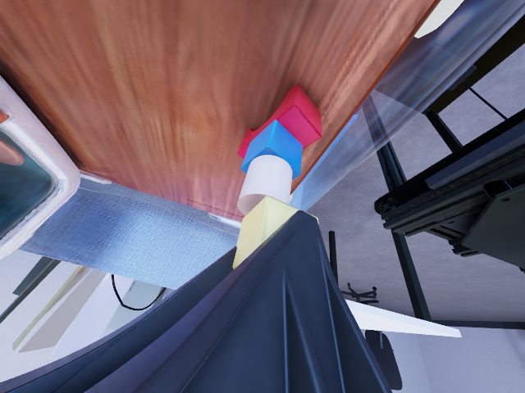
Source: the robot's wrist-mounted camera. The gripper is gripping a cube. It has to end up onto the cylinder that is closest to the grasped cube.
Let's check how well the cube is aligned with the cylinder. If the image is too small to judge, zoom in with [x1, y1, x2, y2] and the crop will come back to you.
[200, 120, 360, 280]
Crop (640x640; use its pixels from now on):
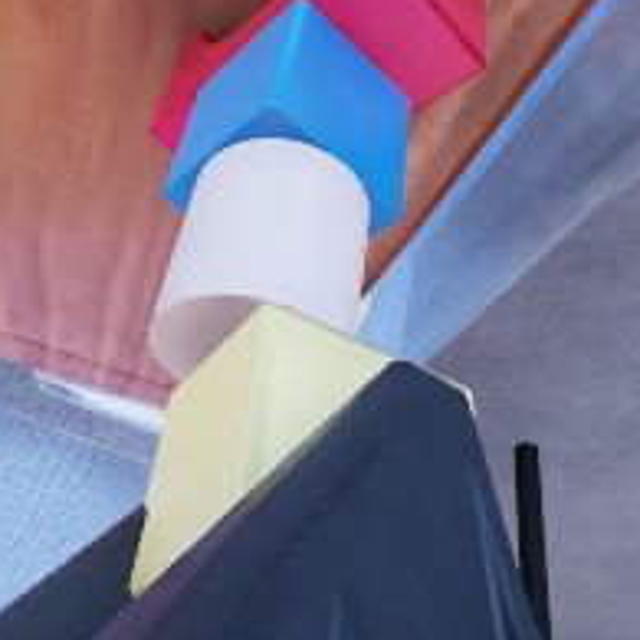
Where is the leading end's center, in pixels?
(312, 391)
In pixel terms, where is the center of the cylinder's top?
(248, 359)
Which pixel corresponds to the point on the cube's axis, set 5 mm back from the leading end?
(309, 424)
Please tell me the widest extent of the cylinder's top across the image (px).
209 px
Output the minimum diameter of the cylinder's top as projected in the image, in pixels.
112 px
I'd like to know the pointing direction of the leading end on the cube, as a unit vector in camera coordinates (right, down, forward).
[0.13, -0.79, 0.60]
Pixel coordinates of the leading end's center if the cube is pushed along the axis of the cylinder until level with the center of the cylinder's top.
(315, 370)
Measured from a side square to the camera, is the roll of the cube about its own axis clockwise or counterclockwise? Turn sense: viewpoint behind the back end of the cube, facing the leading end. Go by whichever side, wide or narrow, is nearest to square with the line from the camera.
clockwise
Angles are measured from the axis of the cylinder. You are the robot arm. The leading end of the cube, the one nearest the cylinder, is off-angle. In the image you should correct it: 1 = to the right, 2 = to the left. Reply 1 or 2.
1
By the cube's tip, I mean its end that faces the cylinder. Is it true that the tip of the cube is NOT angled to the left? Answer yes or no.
no
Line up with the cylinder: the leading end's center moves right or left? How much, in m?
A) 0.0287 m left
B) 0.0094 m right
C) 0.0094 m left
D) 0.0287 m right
C
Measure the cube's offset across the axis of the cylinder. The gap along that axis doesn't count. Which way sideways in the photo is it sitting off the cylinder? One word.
right
